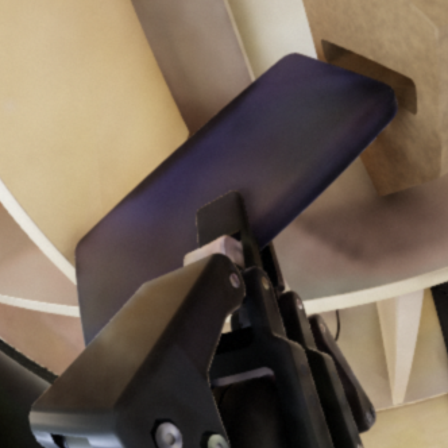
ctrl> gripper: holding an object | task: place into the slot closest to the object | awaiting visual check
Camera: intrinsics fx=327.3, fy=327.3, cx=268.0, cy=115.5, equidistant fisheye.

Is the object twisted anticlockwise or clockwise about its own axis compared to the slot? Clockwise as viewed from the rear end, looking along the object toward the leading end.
clockwise
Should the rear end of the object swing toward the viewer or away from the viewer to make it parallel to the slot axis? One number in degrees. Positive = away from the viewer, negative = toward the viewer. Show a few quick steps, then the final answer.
If it were straight, the object would be seen about 68° from end-on
It's seen about 66° from end-on
Its rear end leans 68 - 66 = 2° toward the viewer, so its leading end points away from the viewer
Answer: 2
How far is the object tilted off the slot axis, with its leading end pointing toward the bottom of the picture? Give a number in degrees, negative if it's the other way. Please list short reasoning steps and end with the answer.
Leading end at (340, 71)
50 mm back along its center line: (268, 138)
If it were straight, that would be at (249, 109)
The difference has a component of 33.2 px toward the bottom of the picture
At about 2.11 px/mm, that's 33.2 / 2.11 = 15.7 mm
Its rear end leans asin(15.7 / 50) = 18° that way, so its leading end points toward the top of the picture
Answer: -18
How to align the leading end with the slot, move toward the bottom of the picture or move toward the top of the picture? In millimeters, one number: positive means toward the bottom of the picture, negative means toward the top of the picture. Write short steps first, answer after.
Leading end at (340, 71), slot at (360, 68)
Gap along the axis ≈ 11.3 mm
Pushed straight in, it lands at (358, 63)
Its miss has a component of 5.0 px toward the top of the picture
Scale that way ≈ 1.93 px/mm
Offset = 5.0 / 1.93 = 2.6 mm
Answer: 2.6
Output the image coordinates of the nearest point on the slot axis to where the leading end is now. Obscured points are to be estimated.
(342, 76)
